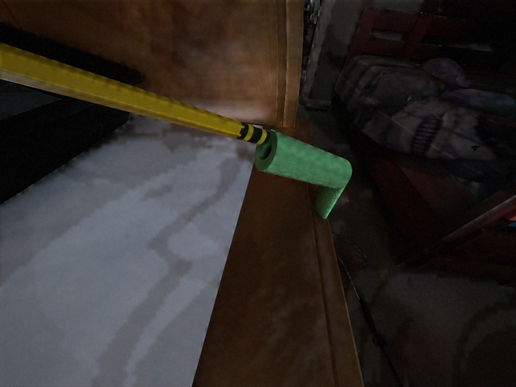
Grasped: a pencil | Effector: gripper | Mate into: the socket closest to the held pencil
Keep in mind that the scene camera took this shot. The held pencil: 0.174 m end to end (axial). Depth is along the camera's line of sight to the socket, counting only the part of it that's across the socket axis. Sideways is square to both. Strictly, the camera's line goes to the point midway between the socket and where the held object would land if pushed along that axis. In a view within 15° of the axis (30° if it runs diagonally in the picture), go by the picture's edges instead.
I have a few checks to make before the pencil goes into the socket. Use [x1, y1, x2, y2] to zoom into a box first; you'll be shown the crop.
[210, 90, 310, 190]
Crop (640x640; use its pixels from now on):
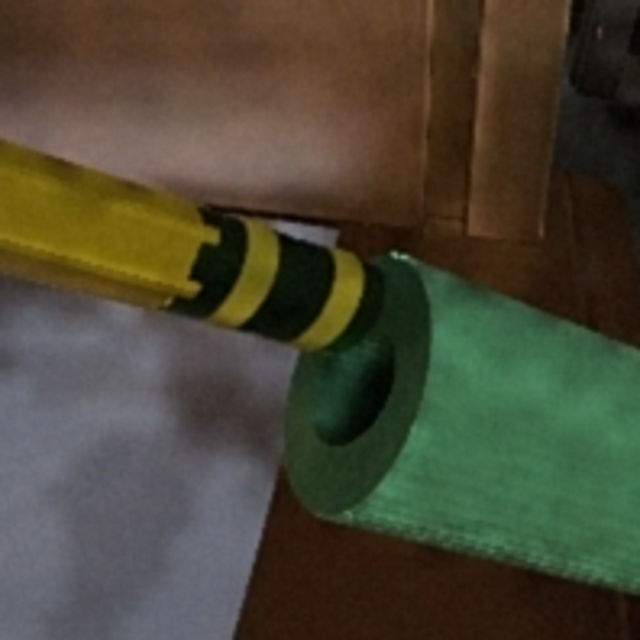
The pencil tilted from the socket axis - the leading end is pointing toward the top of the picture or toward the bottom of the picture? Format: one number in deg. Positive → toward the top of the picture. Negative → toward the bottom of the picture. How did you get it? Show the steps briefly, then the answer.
Leading end at [362, 310]
20 mm back along its center line: [89, 230]
If it were straight, that would be at [79, 207]
The difference has a component of 19.6 px toward the bottom of the picture
At about 18.28 px/mm, that's 19.6 / 18.28 = 1.1 mm
Its back end leans asin(1.1 / 20) = 3° that way, so its leading end points toward the top of the picture
So: 3
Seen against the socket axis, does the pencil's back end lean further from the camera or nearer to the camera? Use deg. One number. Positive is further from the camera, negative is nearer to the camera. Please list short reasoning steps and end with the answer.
If it were straight, the pencil would be seen about 61° from end-on
It's seen about 53° from end-on
Its back end leans 61 - 53 = 8° nearer to the camera, so its leading end points further from the camera
So: -8
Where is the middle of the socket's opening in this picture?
[350, 387]
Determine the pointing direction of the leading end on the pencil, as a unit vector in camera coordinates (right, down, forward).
[0.80, 0.04, 0.60]
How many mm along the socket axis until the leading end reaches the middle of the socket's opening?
2.1 mm
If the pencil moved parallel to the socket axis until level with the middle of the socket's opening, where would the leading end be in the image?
[387, 319]
